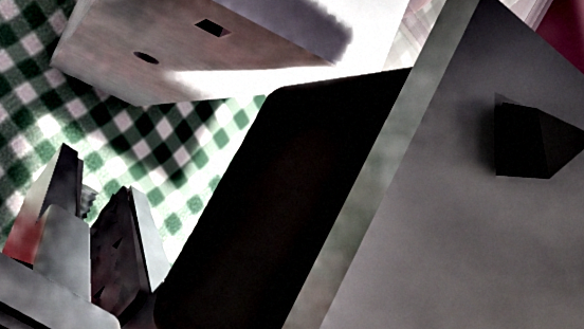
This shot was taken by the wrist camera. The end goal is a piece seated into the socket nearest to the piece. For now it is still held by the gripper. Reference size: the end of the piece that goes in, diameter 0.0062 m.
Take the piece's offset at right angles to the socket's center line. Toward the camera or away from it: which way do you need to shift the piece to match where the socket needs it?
Toward

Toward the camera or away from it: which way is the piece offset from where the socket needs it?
Away

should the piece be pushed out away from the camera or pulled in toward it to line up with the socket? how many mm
pulled in toward the camera, 2 mm

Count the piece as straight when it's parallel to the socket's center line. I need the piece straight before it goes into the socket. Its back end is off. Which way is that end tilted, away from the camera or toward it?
Away from the camera.
